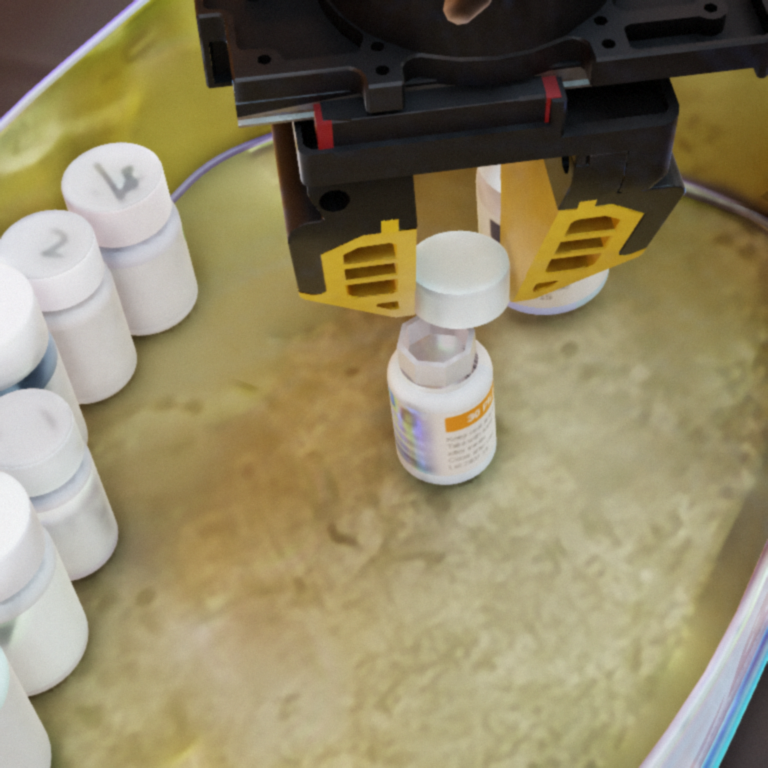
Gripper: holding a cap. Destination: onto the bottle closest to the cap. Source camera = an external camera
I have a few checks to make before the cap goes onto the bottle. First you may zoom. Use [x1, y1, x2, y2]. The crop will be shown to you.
[340, 210, 570, 440]
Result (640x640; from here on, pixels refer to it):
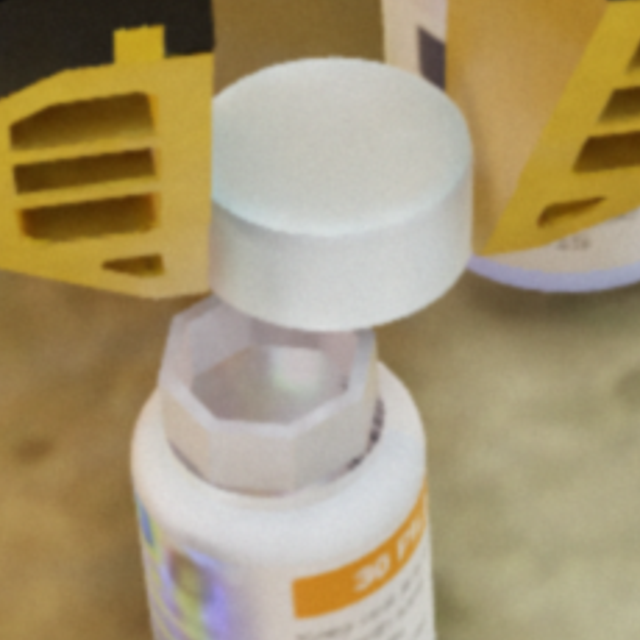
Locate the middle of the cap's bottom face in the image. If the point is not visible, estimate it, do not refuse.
(331, 242)
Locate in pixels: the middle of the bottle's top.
(268, 357)
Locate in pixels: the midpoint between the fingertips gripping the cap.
(327, 219)
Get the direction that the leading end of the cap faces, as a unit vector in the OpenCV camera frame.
[0.05, 0.73, 0.68]
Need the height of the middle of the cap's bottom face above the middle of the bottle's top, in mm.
5.1
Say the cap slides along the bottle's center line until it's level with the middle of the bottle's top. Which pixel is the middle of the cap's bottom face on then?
(334, 283)
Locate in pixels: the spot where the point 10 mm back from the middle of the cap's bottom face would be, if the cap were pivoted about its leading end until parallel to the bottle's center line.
(325, 160)
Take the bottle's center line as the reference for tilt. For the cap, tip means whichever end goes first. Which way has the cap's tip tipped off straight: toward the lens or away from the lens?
Toward the lens, by 6.9°.
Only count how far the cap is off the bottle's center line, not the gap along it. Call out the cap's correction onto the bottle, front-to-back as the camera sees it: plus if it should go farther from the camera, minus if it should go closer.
-7.9 mm
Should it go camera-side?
Yes.
